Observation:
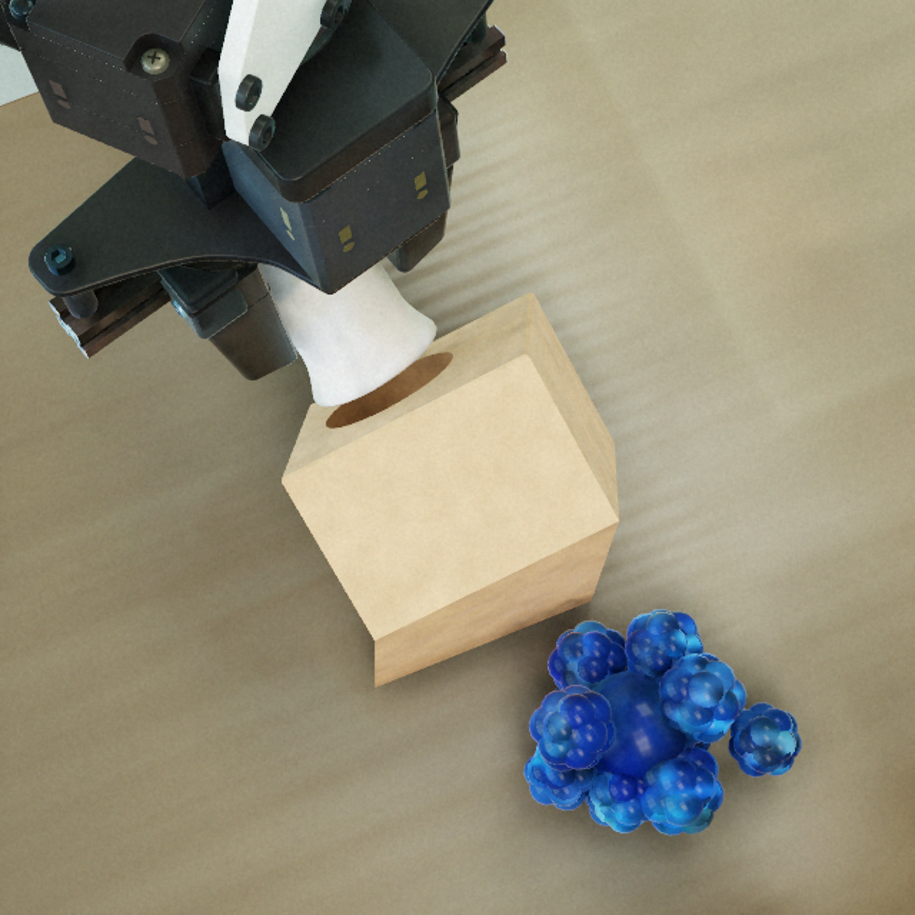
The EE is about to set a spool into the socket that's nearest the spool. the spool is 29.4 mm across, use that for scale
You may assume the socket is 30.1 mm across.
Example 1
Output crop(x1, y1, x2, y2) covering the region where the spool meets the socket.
crop(240, 150, 490, 400)
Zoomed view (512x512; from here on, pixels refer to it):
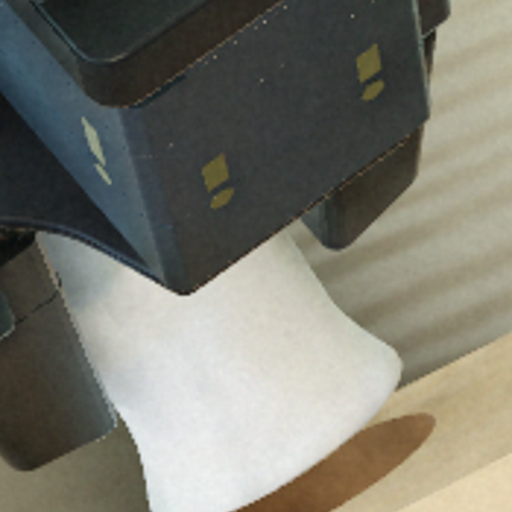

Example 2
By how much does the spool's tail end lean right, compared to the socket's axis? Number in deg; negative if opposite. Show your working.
Leading end at x=279, y=440
10 mm back along its center line: x=227, y=360
If it were straight, that would be at x=231, y=355
The difference has a component of 5.8 px left
At about 9.95 px/mm, that's 5.8 / 9.95 = 0.6 mm
Its tail end leans asin(0.6 / 10) = 3° that way, so its leading end points right
Answer: -3

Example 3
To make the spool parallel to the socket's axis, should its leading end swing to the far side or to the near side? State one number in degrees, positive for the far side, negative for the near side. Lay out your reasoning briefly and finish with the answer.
If it were straight, the spool would be seen about 79° from end-on
It's seen about 74° from end-on
Its tail end leans 79 - 74 = 5° to the near side, so its leading end points to the far side
Answer: -5

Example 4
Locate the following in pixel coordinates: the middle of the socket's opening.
x=305, y=490

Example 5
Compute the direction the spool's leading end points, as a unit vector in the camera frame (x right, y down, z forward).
[0.51, 0.79, 0.33]

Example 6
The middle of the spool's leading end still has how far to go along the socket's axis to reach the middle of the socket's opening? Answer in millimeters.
5.4 mm

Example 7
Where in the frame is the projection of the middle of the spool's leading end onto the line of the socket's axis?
x=279, y=445

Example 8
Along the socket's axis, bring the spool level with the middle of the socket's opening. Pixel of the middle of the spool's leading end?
x=305, y=485
